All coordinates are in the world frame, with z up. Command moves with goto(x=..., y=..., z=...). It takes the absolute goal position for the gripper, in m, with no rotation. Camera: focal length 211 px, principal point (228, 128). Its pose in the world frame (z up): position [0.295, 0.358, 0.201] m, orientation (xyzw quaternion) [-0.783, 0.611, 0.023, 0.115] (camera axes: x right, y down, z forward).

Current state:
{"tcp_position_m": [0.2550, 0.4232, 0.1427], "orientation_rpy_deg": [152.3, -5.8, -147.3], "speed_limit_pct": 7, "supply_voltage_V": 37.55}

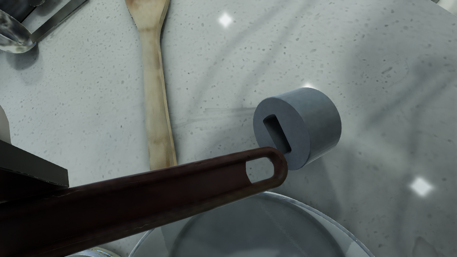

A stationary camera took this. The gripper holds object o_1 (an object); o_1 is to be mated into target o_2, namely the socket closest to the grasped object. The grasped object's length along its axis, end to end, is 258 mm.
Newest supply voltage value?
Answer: 37.55 V
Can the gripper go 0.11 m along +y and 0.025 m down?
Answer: goto(x=0.2550, y=0.5332, z=0.1177)
